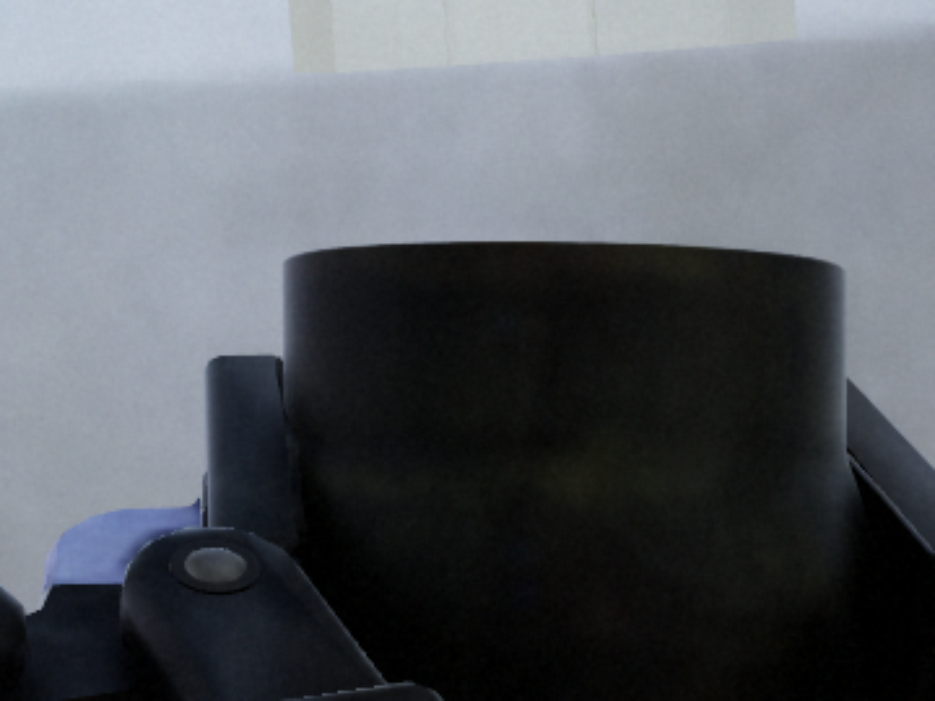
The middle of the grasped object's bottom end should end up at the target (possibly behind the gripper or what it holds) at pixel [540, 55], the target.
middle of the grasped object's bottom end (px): [556, 264]
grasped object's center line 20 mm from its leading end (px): [560, 504]
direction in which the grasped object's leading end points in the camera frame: [0.02, -0.98, 0.18]
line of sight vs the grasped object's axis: 85.3°
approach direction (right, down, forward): [-0.07, -1.00, -0.01]
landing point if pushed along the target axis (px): [541, 55]

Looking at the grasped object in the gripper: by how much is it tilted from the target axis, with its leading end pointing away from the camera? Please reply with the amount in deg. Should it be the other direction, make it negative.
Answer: 12.2

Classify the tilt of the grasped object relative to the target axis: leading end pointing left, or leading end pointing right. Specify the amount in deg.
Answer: 3.2° right

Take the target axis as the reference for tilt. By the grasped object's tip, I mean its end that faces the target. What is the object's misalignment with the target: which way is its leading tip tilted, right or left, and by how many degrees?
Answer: Right, 3.2 degrees
